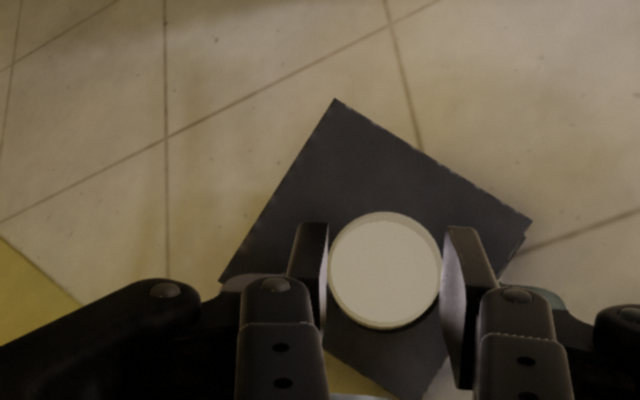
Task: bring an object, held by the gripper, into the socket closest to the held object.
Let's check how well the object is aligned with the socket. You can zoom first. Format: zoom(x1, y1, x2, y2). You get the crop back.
zoom(320, 150, 520, 350)
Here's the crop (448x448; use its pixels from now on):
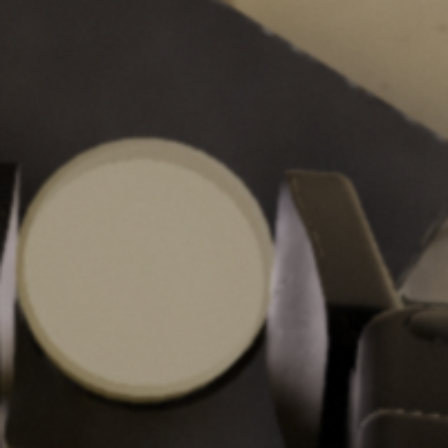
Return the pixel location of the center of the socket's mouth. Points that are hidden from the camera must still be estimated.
(146, 278)
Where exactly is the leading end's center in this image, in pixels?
(141, 279)
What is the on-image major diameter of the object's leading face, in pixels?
245 px
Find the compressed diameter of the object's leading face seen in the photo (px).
240 px
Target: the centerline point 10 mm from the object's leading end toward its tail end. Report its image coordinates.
(144, 267)
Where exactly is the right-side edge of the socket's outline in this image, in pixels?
(279, 278)
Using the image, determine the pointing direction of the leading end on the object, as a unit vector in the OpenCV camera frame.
[0.05, 0.22, 0.97]
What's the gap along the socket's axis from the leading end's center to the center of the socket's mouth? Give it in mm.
Unclear from nearly end-on: roughly 0 to 20 mm. A look from the side would settle it.
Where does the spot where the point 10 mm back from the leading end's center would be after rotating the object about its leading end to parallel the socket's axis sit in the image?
(145, 282)
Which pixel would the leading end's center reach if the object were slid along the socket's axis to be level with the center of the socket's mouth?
(139, 277)
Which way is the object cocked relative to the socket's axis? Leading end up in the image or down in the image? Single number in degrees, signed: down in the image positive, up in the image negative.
9
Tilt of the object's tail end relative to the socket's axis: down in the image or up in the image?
Up
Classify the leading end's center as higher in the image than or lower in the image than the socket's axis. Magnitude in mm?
Higher, 0.1 mm
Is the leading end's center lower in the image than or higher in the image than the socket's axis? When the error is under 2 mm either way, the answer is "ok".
ok
